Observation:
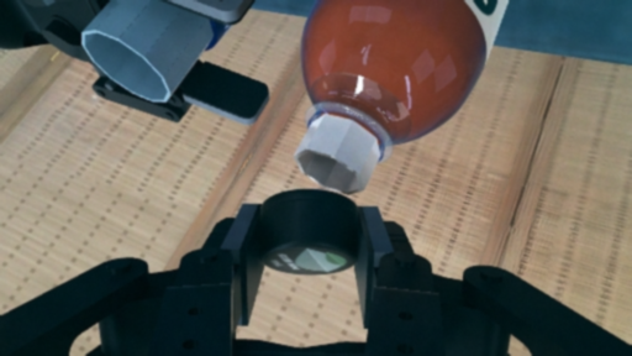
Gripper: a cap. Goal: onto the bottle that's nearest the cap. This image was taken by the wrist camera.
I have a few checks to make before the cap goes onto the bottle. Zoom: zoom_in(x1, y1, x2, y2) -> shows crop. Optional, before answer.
zoom_in(200, 120, 390, 310)
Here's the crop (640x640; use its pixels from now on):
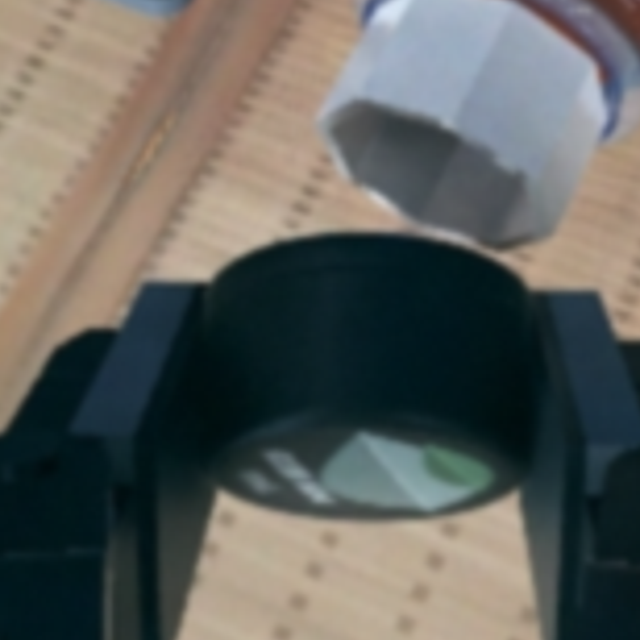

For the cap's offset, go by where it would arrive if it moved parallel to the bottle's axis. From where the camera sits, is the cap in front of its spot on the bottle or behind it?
behind

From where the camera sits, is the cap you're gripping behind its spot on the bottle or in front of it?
Behind

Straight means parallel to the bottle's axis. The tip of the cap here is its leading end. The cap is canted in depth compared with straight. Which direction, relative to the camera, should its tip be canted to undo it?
Toward the camera

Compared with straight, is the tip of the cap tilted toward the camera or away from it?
The tip is tilted 6.9° away from the camera.

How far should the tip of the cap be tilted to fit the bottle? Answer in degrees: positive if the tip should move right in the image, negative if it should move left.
+23.3°

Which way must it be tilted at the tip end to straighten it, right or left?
right
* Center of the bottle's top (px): (434, 180)
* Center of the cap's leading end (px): (369, 302)
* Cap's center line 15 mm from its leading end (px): (365, 456)
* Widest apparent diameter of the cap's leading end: 328 px
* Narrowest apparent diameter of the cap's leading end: 134 px
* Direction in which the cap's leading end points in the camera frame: [0.01, -0.88, 0.47]

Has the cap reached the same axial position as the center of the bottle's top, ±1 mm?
No
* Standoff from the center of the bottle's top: 13.3 mm
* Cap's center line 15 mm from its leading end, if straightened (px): (297, 442)
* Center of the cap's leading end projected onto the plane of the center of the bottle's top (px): (427, 187)
